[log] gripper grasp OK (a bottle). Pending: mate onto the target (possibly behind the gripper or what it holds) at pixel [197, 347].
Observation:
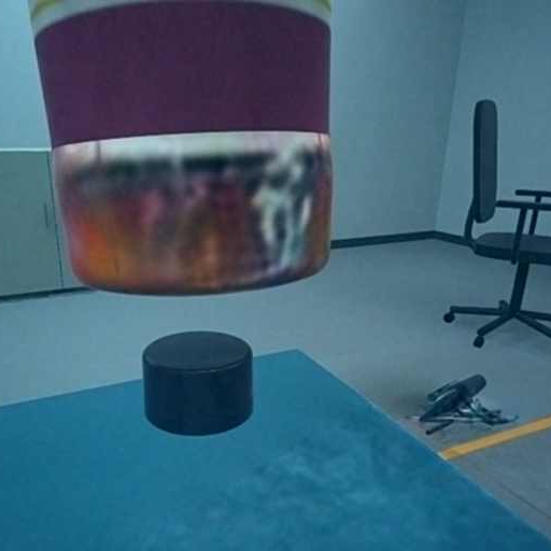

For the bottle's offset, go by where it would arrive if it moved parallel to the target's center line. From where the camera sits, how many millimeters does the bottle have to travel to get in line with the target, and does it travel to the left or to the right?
2 mm, to the left
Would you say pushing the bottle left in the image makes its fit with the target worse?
No
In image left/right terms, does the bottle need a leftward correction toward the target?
Yes
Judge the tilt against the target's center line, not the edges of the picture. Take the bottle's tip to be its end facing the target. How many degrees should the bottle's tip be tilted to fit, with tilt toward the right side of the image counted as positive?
-3°
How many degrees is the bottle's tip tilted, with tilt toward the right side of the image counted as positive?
3°
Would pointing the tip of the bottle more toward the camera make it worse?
Yes
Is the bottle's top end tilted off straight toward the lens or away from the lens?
Away from the lens, 5 degrees.
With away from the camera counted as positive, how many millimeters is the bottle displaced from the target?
-4 mm
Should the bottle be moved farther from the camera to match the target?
Yes
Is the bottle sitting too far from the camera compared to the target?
No
